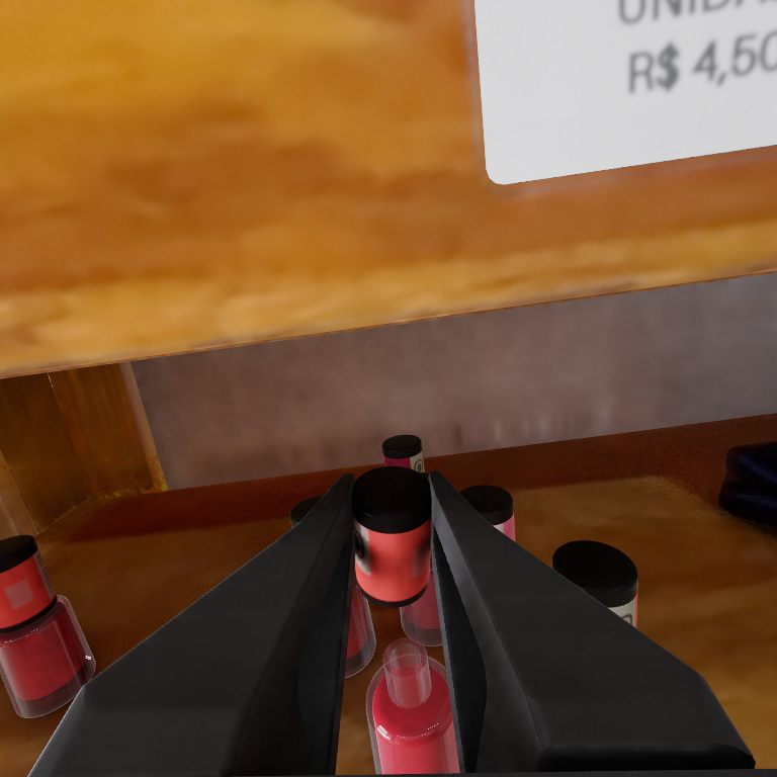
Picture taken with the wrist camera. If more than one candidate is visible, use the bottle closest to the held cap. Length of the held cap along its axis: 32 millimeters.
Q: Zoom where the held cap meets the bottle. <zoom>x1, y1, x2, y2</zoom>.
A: <zoom>250, 420, 580, 750</zoom>
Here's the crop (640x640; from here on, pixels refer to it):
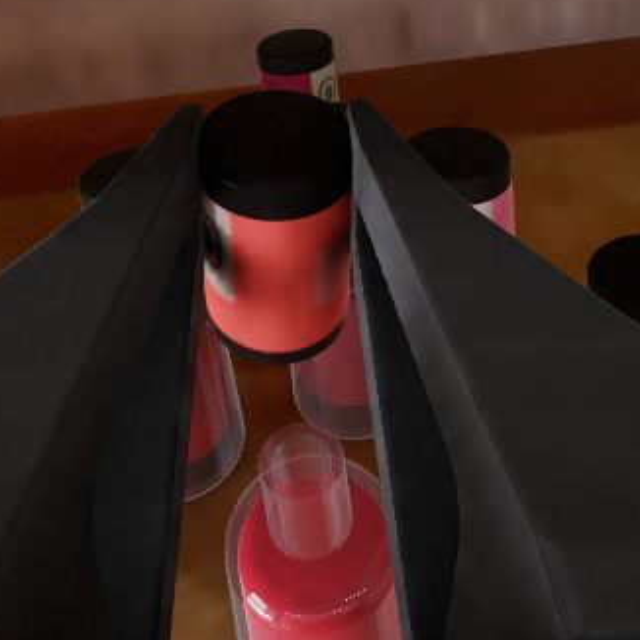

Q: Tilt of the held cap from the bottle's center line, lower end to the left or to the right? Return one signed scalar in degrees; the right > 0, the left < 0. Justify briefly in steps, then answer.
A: Lower end at (277, 301)
30 mm back along its center line: (275, 142)
If it were straight, that would be at (250, 124)
The difference has a component of 21.7 px to the right
At about 7.12 px/mm, that's 21.7 / 7.12 = 3.0 mm
Its tail end leans asin(3.0 / 30) = 6° that way, so its lower end points to the left
Final answer: -6

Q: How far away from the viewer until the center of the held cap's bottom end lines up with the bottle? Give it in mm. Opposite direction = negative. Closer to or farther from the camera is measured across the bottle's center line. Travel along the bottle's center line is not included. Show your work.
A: Lower end at (277, 301), bottle at (300, 458)
Gap along the axis ≈ 21.9 mm
Pushed straight on, it lands at (295, 417)
Its miss has a component of 41.6 px away from the viewer
Scale that way ≈ 5.51 px/mm
Offset = 41.6 / 5.51 = 7.5 mm
Final answer: -7.5

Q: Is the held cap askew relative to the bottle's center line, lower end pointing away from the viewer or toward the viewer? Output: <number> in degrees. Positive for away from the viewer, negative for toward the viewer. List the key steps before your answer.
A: If it were straight, the held cap would be seen about 51° from end-on
It's seen about 41° from end-on
Its tail end leans 51 - 41 = 10° toward the viewer, so its lower end points away from the viewer
Final answer: 10
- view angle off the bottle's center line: 42°
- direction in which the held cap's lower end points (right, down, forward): [0.01, 0.91, 0.41]
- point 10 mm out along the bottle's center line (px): (292, 404)
